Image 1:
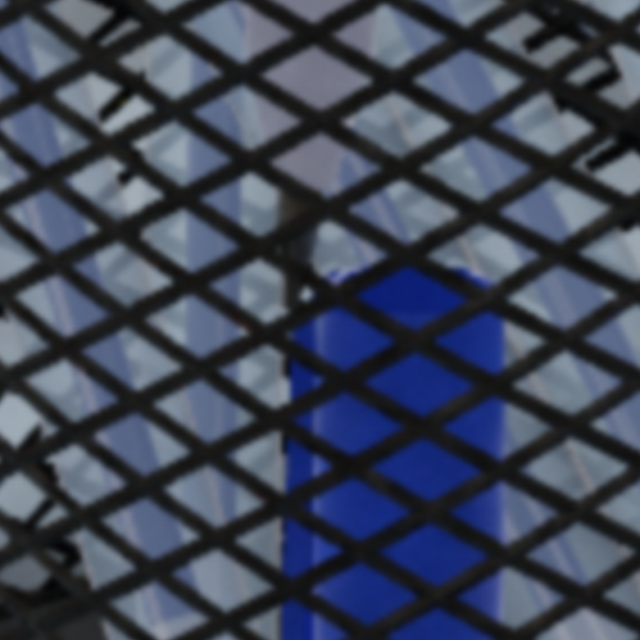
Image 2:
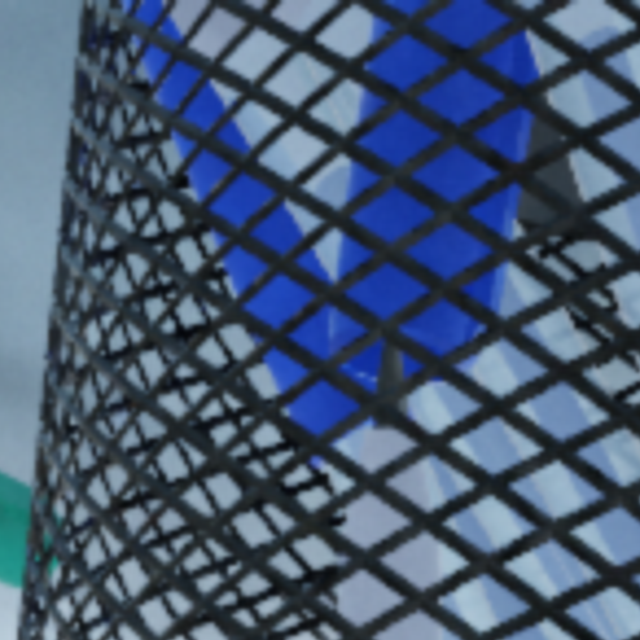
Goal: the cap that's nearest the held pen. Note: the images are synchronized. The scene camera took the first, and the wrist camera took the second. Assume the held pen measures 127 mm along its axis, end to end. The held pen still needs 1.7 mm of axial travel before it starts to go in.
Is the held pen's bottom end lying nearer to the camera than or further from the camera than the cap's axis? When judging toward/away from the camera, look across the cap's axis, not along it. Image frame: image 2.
Nearer
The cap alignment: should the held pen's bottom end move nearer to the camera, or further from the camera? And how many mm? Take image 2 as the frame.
Further, 9 mm
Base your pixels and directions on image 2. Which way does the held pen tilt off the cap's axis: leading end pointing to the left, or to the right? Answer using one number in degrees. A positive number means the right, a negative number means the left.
-8.0
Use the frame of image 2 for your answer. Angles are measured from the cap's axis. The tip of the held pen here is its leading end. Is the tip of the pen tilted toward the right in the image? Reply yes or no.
no
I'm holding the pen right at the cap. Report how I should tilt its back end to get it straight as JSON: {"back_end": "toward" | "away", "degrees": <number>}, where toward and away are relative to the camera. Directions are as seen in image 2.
{"back_end": "toward", "degrees": 14.4}
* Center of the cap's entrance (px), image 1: (411, 290)
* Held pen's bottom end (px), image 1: (292, 308)
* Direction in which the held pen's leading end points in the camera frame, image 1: [-0.06, 1.00, 0.05]
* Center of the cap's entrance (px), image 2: (397, 359)
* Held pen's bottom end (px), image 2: (391, 325)
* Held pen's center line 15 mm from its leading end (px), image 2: (390, 584)
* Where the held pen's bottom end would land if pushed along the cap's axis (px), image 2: (395, 297)
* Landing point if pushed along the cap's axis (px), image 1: (292, 340)
